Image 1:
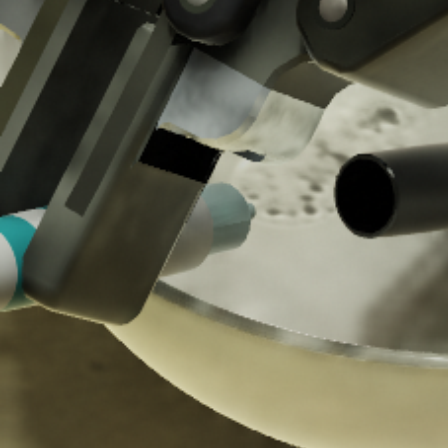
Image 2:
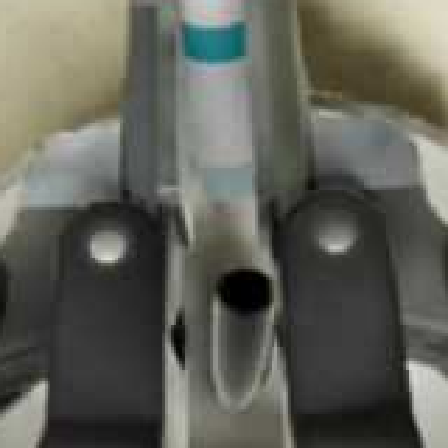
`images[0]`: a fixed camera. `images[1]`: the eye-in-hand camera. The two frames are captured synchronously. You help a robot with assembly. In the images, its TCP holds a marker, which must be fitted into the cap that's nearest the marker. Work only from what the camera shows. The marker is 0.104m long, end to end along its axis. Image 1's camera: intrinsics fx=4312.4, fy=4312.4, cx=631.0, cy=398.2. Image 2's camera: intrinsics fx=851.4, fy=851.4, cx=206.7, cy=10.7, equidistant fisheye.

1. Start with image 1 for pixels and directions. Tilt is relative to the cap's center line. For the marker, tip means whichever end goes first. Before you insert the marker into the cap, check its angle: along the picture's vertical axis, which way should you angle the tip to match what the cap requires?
Down
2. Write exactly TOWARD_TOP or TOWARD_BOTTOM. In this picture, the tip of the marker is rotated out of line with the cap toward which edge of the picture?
TOWARD_TOP
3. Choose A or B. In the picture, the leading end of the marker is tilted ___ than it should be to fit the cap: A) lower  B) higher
B
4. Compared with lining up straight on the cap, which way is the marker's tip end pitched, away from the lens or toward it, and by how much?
Away from the lens, 4°
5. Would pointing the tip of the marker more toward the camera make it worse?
No
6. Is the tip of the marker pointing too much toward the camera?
No
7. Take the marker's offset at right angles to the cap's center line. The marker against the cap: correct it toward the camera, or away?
away
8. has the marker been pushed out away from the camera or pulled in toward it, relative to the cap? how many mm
pulled in toward the camera, 5.3 mm
